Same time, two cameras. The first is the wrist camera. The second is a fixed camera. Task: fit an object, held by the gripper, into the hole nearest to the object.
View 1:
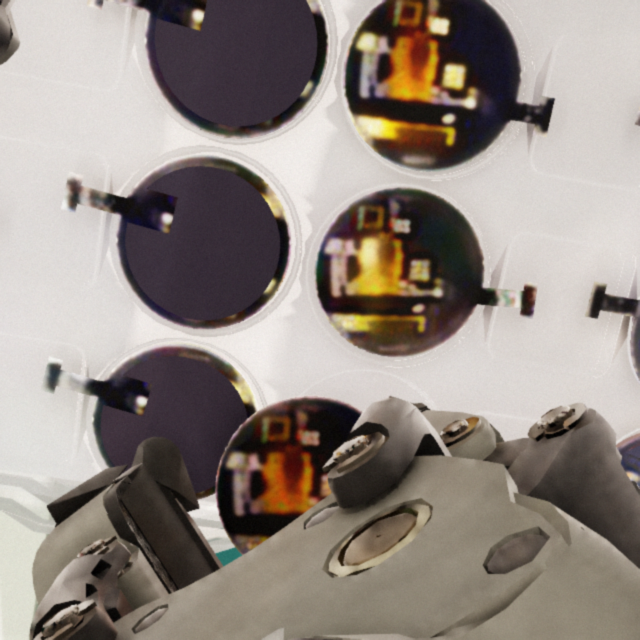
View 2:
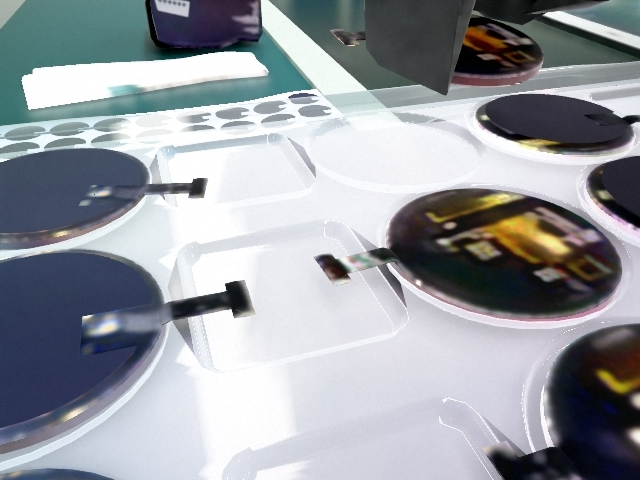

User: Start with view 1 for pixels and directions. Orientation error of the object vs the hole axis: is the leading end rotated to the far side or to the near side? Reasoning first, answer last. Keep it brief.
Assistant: If it were straight, the object would be seen about 24° from end-on
It's seen about 16° from end-on
Its tail end leans 24 - 16 = 8° to the near side, so its leading end points to the far side
Answer: far side
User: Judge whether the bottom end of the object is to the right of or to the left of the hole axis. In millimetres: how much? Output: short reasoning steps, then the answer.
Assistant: Leading end at (309, 487), hole at (361, 454)
Gap along the axis ≈ 23.9 mm
Pushed straight in, it lands at (307, 451)
Its miss has a component of 52.5 px left
Scale that way ≈ 3.58 px/mm
Offset = 52.5 / 3.58 = 14.7 mm
Answer: 14.7 mm left
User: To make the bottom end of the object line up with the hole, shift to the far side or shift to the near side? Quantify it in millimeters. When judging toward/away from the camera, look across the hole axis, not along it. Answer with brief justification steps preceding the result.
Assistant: View 1: leading end at (309, 487), hole at (361, 454)
View 2: leading end at (451, 49), hole at (394, 143)
Let g be the gap along the axis, d the offset away from view 1's camera, and s the offset to the right in view 1
s ≈ -14.7 mm
In view 1 it looks 4.5 mm out along the axis: 0.38 g + 0.92 d + 0.09 s = 4.5
In view 2 it looks 25.1 mm out along the axis: 0.92 g + 0.28 d - 0.28 s = 25.1
Solving: g = 23.9 mm, d = -3.5 mm
Answer: 3.5 mm to the far side
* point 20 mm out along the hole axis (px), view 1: (369, 484)
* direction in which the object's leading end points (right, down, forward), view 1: [-0.02, -0.04, 1.00]
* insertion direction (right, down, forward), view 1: [-0.04, -0.19, 0.98]
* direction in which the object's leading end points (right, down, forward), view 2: [-0.09, 0.76, 0.65]
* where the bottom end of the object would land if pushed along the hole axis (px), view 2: (440, 135)
